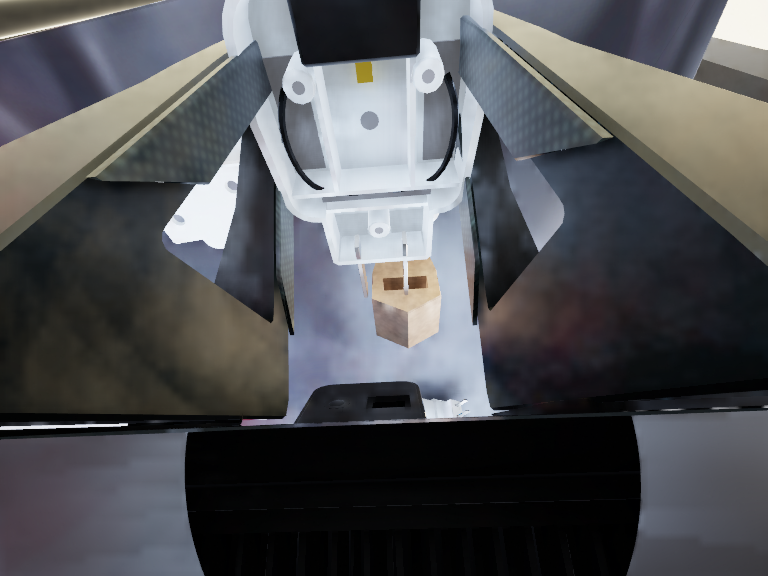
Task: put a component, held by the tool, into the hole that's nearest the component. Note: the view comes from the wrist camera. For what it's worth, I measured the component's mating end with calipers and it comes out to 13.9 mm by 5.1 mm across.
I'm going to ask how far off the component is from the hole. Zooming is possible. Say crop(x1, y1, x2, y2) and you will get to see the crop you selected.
crop(250, 50, 510, 310)
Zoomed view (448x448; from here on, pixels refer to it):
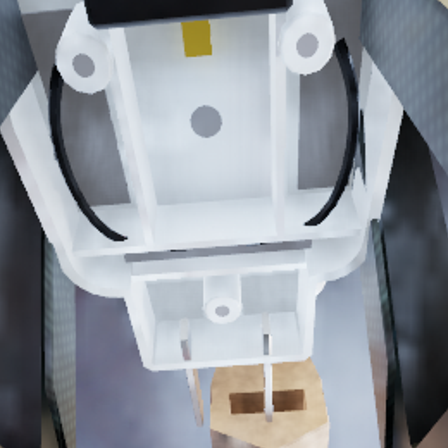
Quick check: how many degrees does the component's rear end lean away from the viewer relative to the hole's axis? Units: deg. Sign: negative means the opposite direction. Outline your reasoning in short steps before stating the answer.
If it were straight, the component would be seen about 44° from end-on
It's seen about 38° from end-on
Its rear end leans 44 - 38 = 6° toward the viewer, so its leading end points away from the viewer
Final answer: -6
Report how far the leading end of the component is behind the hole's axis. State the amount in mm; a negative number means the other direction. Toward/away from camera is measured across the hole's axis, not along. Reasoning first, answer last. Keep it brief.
Leading end at (234, 414), hole at (267, 401)
Gap along the axis ≈ 1.0 mm
Pushed straight in, it lands at (234, 418)
Its miss has a component of 14.6 px toward the viewer
Scale that way ≈ 3.79 px/mm
Offset = 14.6 / 3.79 = 3.9 mm
Final answer: -3.9
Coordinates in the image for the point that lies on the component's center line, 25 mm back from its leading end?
(223, 312)
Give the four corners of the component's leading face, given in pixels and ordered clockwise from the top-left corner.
(196, 406), (271, 401), (273, 423), (196, 428)
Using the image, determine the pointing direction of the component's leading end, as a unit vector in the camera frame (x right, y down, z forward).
[0.07, 0.61, 0.79]
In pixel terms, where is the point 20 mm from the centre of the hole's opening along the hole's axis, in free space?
(265, 315)
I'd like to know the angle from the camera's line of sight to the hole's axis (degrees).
45
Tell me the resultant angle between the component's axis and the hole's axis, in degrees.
7
